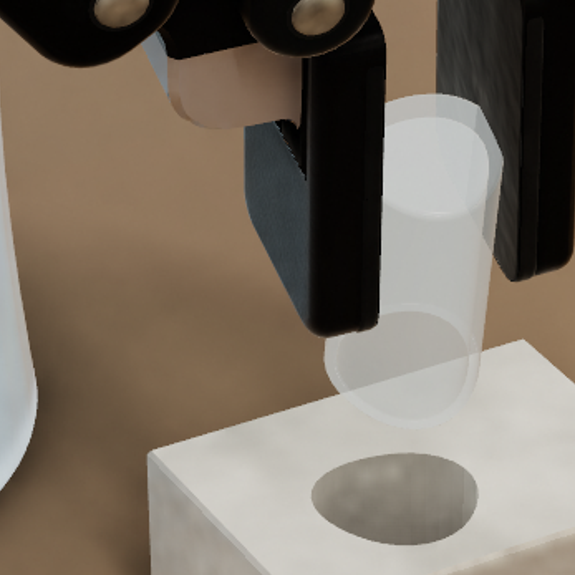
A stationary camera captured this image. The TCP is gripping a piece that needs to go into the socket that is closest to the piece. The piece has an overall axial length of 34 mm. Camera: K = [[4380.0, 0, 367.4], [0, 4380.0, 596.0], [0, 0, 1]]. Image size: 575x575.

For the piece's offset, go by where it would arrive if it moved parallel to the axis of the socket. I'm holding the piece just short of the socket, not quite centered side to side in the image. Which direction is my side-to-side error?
Rightward.

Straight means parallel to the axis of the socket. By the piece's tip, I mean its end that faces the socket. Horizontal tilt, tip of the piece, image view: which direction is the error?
Left

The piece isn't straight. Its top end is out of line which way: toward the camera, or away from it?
toward
